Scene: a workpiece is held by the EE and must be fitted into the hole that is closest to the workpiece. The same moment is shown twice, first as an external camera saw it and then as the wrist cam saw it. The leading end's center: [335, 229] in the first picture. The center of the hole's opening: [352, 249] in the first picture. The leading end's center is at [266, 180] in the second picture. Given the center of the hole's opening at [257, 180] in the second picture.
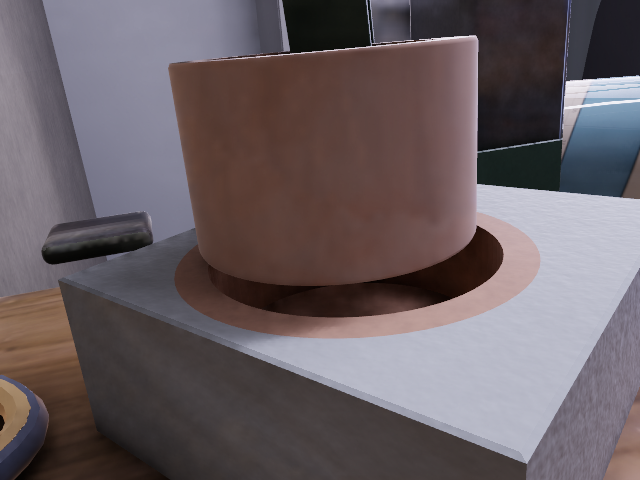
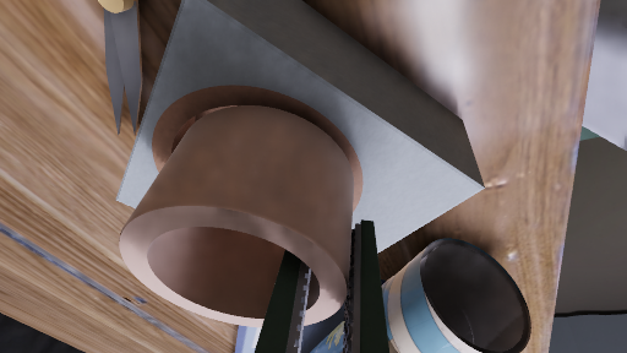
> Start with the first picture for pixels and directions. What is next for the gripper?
Shift the workpiece 4.4 mm right and 6.2 mm closer to the camera. Then slide it straight in.
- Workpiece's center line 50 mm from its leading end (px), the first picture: [321, 49]
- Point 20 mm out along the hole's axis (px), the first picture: [348, 180]
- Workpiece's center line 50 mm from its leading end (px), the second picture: [234, 280]
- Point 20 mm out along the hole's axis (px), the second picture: [246, 212]
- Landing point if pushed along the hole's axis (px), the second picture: [268, 173]
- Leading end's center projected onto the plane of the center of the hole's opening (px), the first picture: [336, 243]
